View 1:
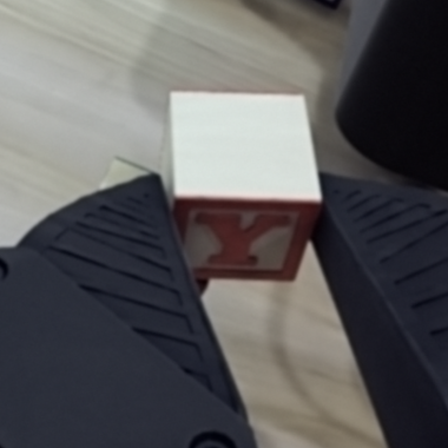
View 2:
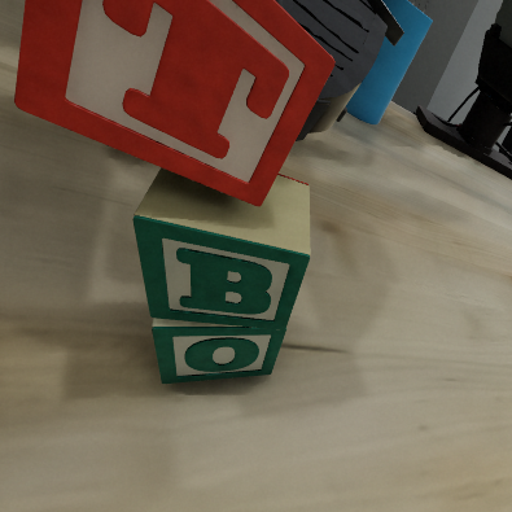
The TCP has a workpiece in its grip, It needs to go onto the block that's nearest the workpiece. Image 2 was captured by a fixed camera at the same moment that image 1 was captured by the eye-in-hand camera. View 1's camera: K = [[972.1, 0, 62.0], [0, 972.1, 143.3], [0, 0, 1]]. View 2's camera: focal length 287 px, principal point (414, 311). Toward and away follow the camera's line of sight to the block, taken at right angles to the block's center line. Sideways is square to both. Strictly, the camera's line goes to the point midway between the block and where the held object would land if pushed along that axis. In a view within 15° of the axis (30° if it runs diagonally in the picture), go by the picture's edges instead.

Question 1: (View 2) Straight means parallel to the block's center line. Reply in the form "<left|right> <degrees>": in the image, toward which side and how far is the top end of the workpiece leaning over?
right 16
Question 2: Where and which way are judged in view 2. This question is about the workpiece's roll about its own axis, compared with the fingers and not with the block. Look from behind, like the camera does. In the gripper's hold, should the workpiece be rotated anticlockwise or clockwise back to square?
It should be rotated anticlockwise by 5 degrees.
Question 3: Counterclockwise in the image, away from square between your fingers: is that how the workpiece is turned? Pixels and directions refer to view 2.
No
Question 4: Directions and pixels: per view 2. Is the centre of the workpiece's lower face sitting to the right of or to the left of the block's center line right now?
left
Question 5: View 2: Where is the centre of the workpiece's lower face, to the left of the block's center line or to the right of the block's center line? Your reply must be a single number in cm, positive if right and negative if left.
-1.31
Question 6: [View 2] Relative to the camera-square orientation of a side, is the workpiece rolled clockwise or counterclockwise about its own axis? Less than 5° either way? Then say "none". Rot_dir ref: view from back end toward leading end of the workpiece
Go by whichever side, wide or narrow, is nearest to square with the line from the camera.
counterclockwise
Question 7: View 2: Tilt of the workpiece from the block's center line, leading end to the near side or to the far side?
near side
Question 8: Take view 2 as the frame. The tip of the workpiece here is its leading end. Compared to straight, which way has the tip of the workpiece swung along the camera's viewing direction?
Toward the camera
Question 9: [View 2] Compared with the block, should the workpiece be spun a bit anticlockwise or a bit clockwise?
clockwise
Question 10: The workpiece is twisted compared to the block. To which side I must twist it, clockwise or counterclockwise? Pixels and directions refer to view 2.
Clockwise
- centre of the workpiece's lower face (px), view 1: (223, 224)
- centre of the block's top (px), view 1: (159, 217)
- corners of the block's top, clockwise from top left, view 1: (113, 154), (223, 198), (209, 286), (88, 238)
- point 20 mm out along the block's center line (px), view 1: (191, 159)
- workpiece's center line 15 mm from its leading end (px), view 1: (232, 184)
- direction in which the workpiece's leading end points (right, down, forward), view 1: [0.00, 0.65, 0.76]
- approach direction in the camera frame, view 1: [-0.29, 0.70, 0.65]
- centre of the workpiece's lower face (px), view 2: (164, 133)
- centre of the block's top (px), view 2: (243, 196)
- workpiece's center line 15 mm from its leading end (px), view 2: (191, 51)
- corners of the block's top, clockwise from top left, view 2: (176, 137), (310, 183), (311, 257), (129, 216)
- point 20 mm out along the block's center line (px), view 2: (254, 100)
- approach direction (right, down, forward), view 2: [-0.48, 0.60, 0.64]
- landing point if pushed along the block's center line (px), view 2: (167, 168)
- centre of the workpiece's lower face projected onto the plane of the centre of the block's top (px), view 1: (211, 244)
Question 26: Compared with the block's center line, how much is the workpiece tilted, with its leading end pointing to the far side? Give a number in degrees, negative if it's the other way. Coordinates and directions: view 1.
14
